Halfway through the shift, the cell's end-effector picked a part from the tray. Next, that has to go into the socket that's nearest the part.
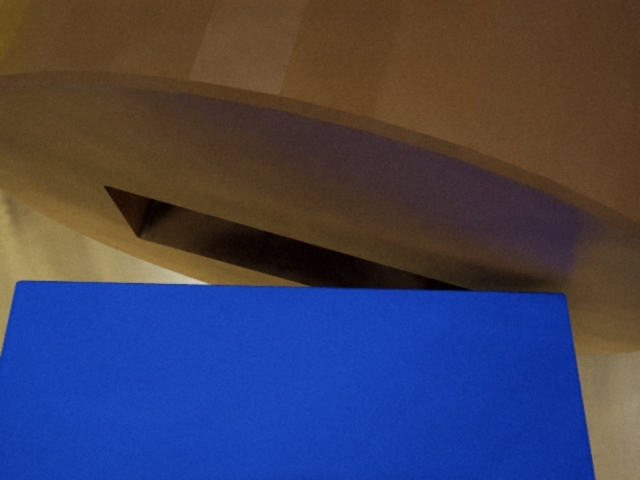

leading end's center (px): (295, 320)
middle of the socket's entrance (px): (313, 269)
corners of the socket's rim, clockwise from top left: (102, 184), (541, 309), (457, 327), (137, 238)
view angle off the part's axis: 76 degrees
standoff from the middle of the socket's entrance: 10.5 mm
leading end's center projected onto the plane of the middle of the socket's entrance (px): (314, 249)

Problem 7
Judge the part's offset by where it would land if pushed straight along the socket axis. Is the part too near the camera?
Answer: Yes

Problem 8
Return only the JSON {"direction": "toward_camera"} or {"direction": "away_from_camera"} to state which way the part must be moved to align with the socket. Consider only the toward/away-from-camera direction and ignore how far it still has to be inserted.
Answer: {"direction": "away_from_camera"}

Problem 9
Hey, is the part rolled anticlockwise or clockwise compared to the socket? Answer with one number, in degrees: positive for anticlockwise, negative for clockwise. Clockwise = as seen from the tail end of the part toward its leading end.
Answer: 6

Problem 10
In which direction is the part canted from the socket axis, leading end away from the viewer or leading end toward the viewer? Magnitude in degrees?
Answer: 8 degrees away

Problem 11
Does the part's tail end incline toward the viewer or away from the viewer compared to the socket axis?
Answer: toward

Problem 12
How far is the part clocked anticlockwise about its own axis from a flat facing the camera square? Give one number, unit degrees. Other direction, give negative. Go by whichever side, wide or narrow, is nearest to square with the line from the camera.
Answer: -1
